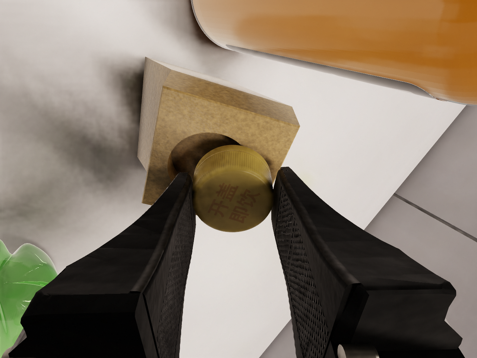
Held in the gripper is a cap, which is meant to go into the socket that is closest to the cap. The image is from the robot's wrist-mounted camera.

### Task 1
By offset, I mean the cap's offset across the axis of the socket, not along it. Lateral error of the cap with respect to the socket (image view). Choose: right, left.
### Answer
Right
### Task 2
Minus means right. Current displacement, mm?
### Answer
-9.4 mm
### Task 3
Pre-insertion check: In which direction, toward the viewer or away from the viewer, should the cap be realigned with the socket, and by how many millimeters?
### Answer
Toward the viewer, 1.0 mm
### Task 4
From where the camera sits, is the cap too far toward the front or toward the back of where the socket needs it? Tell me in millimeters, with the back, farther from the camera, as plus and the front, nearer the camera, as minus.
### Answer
+1.0 mm
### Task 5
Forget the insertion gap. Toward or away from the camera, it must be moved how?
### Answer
Toward the camera
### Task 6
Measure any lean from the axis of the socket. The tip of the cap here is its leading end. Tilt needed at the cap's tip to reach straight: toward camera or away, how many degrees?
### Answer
Toward, 2°
